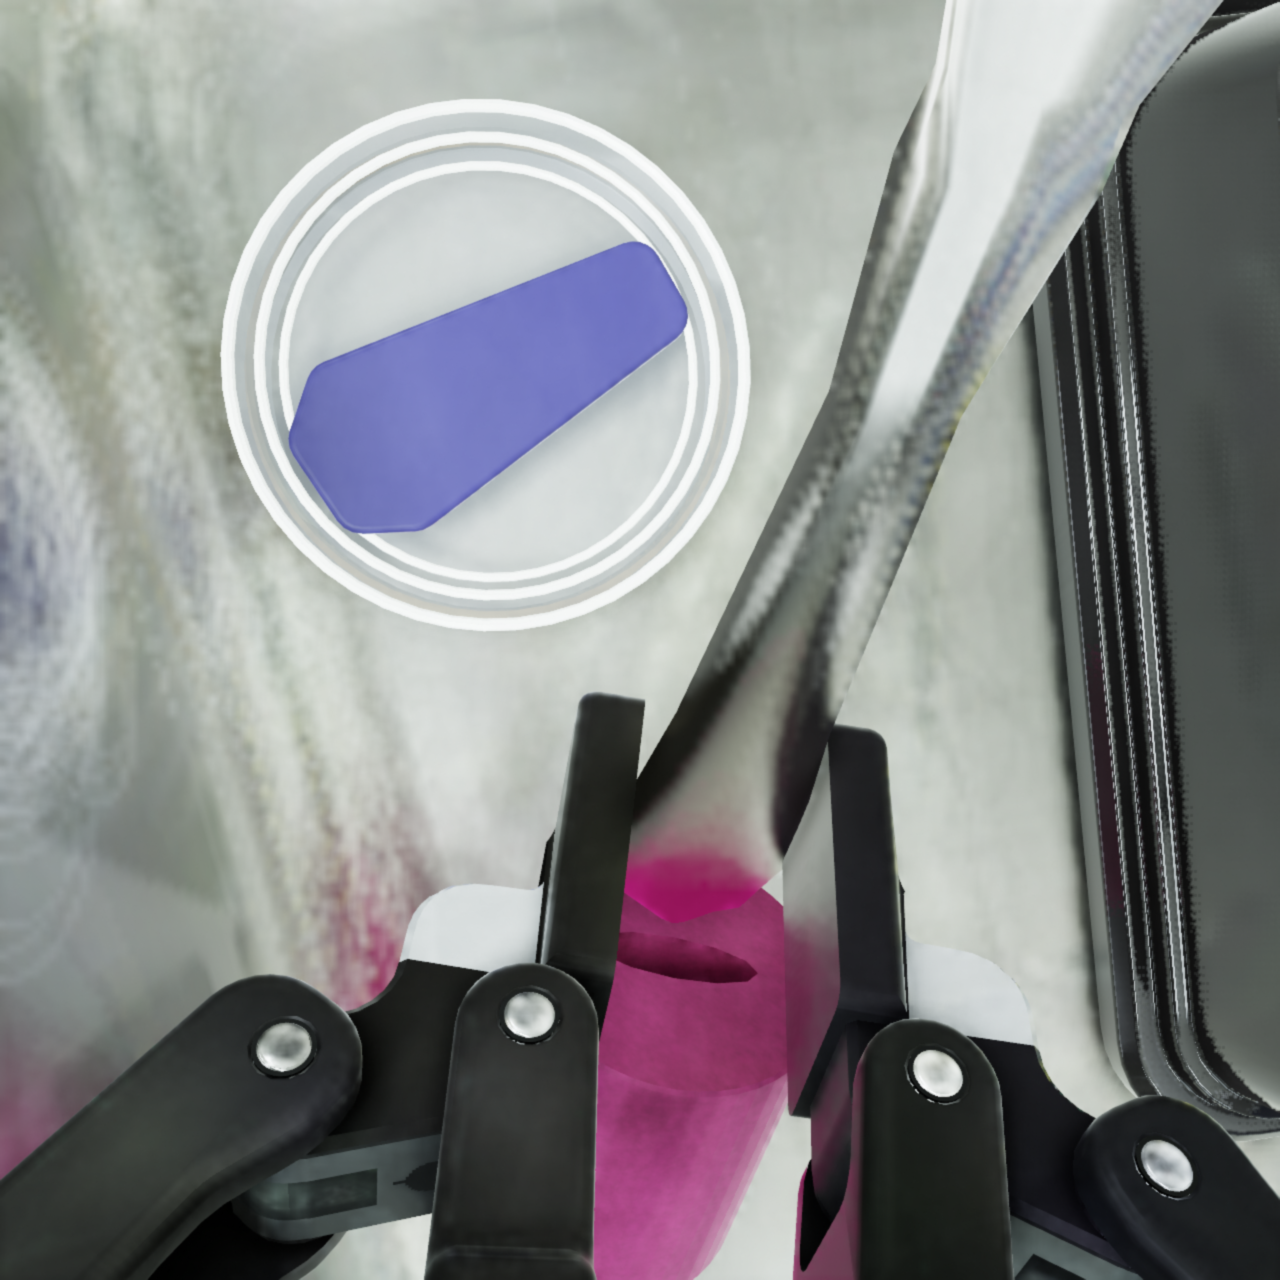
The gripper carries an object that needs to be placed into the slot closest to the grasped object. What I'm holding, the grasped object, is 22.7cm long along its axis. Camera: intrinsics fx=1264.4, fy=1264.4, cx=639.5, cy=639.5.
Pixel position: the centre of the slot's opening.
(674, 957)

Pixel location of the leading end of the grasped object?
(674, 901)

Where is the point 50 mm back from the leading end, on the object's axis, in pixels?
(763, 704)

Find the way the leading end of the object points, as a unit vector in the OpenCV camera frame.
[-0.16, 0.56, 0.81]

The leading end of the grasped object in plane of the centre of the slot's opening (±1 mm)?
No

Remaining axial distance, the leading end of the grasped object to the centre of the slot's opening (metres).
0.0163 m

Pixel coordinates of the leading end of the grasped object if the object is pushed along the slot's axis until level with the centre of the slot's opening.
(647, 983)

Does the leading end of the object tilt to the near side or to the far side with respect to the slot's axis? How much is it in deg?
Far side, 21.1°

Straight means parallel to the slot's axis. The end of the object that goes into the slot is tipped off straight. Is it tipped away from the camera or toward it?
away

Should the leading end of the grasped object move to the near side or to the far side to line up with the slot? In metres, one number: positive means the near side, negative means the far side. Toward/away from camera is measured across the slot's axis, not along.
-0.0064

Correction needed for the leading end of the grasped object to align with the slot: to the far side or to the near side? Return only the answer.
Far side
